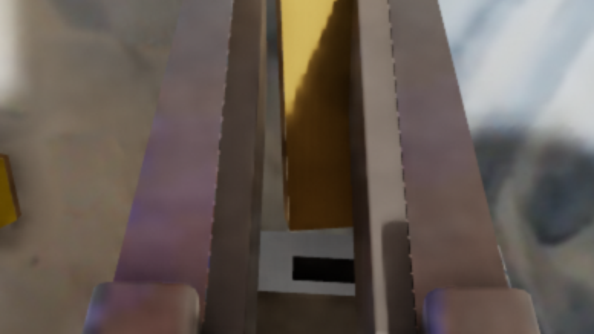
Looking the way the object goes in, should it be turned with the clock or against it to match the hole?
With it
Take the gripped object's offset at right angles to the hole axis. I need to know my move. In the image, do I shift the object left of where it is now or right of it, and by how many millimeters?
Right of it, 2.3 mm
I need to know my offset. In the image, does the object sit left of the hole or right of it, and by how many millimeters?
Left of it, 2.3 mm
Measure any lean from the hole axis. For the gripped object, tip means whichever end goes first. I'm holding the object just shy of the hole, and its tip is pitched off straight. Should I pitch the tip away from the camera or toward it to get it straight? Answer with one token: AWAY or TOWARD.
AWAY
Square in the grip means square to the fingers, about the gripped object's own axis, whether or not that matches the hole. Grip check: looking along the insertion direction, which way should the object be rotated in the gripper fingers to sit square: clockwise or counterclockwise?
Clockwise
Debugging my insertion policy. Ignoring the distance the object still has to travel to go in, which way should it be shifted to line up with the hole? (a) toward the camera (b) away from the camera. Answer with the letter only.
b
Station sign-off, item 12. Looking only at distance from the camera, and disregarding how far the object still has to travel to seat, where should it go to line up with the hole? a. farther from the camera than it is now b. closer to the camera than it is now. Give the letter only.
a
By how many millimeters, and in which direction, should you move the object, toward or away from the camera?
3.3 mm away from the camera
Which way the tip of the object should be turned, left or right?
It should be turned to the left.
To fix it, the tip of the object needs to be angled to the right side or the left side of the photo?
It needs to be angled to the left side.
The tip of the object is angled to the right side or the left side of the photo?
It is angled to the right side.
